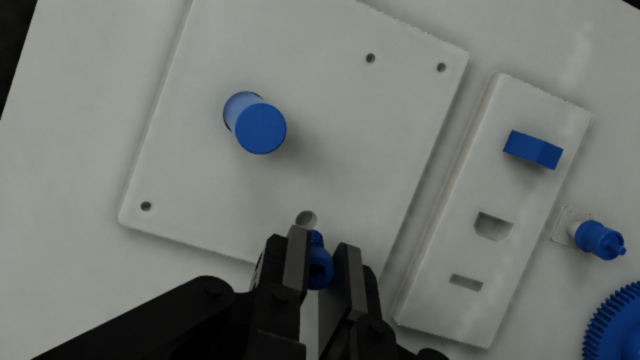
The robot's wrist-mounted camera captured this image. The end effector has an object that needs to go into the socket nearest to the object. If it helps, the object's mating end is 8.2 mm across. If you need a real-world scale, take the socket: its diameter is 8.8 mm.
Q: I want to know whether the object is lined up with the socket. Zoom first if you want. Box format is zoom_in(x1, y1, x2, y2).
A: zoom_in(260, 200, 360, 300)
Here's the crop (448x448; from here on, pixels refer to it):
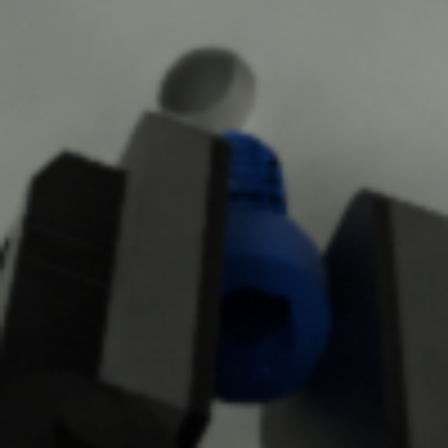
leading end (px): (233, 174)
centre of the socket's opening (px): (208, 96)
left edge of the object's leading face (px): (183, 174)
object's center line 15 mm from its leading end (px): (240, 252)
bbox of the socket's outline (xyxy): [160, 49, 256, 143]
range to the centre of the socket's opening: 23.9 cm
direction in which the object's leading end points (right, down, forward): [-0.05, -0.32, 0.95]
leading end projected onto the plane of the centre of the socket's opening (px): (192, 116)
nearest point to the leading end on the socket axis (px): (250, 153)
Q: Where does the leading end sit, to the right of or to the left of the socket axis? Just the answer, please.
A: left
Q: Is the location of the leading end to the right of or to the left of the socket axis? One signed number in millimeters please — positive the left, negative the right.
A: +1
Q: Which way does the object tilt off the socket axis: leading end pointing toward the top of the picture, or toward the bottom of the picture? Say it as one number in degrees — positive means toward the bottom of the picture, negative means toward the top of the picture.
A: -5
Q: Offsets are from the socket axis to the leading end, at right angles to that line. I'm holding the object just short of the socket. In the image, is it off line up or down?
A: down
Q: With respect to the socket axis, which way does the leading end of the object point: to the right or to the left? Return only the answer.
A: right
